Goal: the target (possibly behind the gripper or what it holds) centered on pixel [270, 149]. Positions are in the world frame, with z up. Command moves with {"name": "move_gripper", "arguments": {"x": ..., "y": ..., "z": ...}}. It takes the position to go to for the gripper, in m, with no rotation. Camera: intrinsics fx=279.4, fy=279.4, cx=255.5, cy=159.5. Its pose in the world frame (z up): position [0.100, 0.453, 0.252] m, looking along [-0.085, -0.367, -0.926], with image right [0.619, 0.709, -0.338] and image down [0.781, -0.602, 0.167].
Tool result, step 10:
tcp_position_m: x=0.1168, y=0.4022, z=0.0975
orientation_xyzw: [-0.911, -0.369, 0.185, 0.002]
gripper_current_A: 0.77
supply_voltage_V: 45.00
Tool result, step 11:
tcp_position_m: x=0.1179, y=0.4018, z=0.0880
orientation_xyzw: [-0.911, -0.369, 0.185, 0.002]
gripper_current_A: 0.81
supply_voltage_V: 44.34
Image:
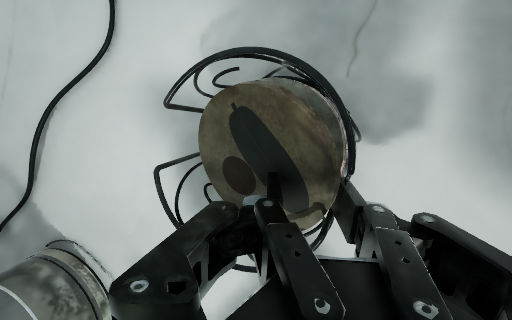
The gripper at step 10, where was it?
x=0.1168, y=0.4022, z=0.0975
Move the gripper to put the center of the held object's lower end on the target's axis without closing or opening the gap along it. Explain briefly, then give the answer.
Now at x=0.1179, y=0.4018, z=0.0880
Move by x=-0.0042, y=0.0004, z=0.0000
x: 0.1179 - 0.0042 = 0.1137
y: 0.4018 + 0.0004 = 0.4022
z: 0.0880 + 0.0000 = 0.0880
Answer: {"name": "move_gripper", "arguments": {"x": 0.1137, "y": 0.4022, "z": 0.0880}}
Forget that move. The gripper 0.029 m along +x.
{"name": "move_gripper", "arguments": {"x": 0.1469, "y": 0.4018, "z": 0.0880}}
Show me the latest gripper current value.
0.81 A
